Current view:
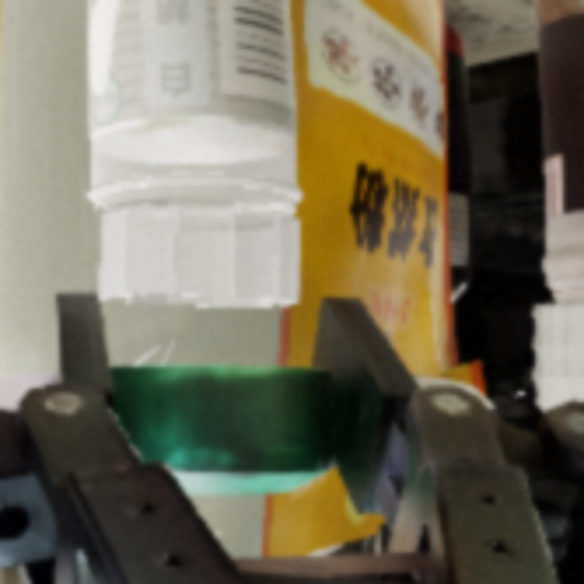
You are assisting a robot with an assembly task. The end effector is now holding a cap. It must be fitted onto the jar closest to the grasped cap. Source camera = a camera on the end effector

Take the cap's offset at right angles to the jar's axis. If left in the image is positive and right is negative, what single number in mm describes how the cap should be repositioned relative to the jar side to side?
+2.8 mm
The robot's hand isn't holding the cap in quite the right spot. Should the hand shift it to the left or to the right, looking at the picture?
It should shift it to the left.
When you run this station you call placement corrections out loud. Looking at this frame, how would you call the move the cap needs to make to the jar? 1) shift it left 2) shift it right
1
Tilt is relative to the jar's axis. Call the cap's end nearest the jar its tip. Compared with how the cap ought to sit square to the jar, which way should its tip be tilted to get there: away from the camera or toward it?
Toward it
